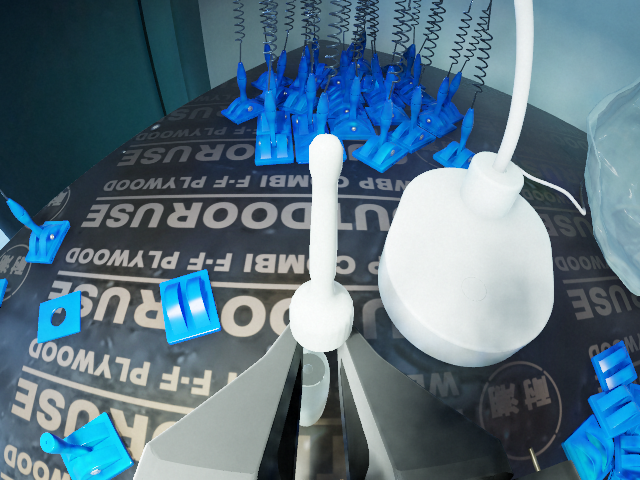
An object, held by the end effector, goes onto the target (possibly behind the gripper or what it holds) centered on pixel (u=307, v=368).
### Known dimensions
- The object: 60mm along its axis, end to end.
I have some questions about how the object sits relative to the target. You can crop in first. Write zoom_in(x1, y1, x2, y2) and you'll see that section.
zoom_in(240, 250, 390, 400)
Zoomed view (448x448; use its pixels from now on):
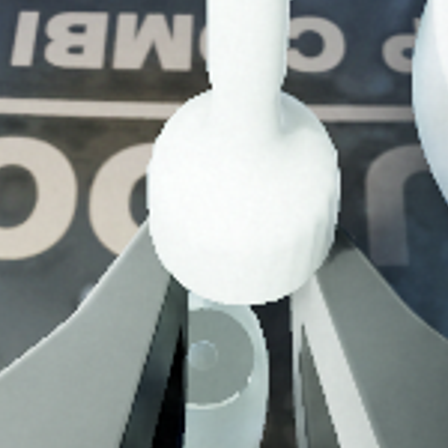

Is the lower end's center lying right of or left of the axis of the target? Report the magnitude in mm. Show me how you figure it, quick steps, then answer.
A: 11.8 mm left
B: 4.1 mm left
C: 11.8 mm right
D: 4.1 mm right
Lower end at [242, 220], target at [202, 352]
Gap along the axis ≈ 35.1 mm
Pushed straight on, it lands at [234, 329]
Its miss has a component of 32.0 px right
Scale that way ≈ 7.77 px/mm
Offset = 32.0 / 7.77 = 4.1 mm
Answer: D

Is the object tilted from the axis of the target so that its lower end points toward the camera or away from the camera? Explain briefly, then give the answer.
If it were straight, the object would be seen about 24° from end-on
It's seen about 26° from end-on
Its tail end leans 26 - 24 = 2° away from the camera, so its lower end points toward the camera
Answer: Toward

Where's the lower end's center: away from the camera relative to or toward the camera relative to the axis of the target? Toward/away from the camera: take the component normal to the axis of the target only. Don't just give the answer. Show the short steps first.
Lower end at [242, 220], target at [202, 352]
Gap along the axis ≈ 35.1 mm
Pushed straight on, it lands at [234, 329]
Its miss has a component of 23.8 px away from the camera
Scale that way ≈ 7.25 px/mm
Offset = 23.8 / 7.25 = 3.3 mm
Answer: Away
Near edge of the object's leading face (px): [241, 307]
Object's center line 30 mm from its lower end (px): [248, 36]
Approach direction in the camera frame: [-0.02, 0.63, 0.78]
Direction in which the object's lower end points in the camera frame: [-0.01, 0.65, 0.76]
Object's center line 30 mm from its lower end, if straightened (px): [254, 47]
